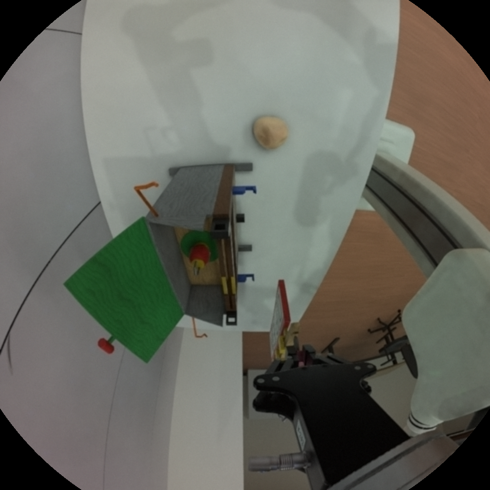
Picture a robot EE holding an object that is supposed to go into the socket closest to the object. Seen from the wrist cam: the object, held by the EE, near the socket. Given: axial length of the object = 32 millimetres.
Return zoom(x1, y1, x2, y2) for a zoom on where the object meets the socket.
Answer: zoom(250, 310, 350, 410)
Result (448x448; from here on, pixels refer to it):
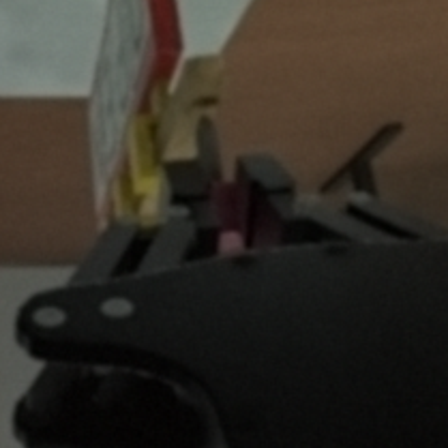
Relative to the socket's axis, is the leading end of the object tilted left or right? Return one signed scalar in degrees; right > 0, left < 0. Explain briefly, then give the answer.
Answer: Leading end at [204, 115]
20 mm back along its center line: [213, 194]
If it were straight, that would be at [215, 194]
The difference has a component of 2.3 px left
At about 4.54 px/mm, that's 2.3 / 4.54 = 0.5 mm
Its back end leans asin(0.5 / 20) = 1° that way, so its leading end points right
Answer: +1
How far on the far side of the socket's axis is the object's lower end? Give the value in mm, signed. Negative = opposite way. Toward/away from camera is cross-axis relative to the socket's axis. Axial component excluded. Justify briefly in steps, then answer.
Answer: Leading end at [204, 115], socket at [203, 102]
Gap along the axis ≈ 2.5 mm
Pushed straight in, it lands at [202, 106]
Its miss has a component of 3.7 px away from the camera
Scale that way ≈ 1.63 px/mm
Offset = 3.7 / 1.63 = 2.3 mm
Answer: +2.3
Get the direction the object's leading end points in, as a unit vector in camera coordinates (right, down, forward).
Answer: [0.02, -0.65, 0.76]
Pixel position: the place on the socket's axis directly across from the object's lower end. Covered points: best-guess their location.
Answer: [205, 111]
